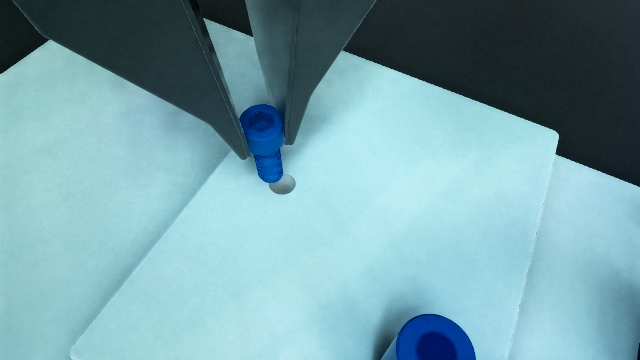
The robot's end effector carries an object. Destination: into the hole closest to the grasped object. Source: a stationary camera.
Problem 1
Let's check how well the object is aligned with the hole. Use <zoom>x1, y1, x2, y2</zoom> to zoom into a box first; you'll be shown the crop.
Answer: <zoom>200, 80, 330, 210</zoom>
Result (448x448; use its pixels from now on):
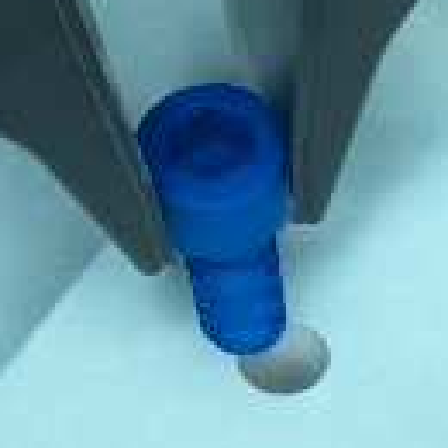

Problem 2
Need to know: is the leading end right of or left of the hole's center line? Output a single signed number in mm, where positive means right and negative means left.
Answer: -3.8

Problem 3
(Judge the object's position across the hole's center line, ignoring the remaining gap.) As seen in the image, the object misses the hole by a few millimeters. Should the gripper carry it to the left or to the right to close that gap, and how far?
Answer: To the right, 3.8 mm

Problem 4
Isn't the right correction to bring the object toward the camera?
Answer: Yes

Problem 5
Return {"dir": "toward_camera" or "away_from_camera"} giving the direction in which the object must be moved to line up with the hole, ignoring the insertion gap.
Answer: {"dir": "toward_camera"}

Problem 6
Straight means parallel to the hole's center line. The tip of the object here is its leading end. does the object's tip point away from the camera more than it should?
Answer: yes

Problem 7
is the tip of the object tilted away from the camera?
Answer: yes

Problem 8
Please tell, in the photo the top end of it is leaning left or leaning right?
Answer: left
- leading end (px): (243, 320)
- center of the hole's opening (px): (283, 355)
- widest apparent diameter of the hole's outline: 92 px
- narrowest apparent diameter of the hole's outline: 74 px
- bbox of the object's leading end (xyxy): [201, 284, 286, 357]
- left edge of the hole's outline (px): (236, 355)
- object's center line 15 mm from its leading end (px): (225, 233)
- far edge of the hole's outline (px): (282, 318)
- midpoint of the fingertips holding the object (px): (207, 190)
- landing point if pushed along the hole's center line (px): (244, 341)
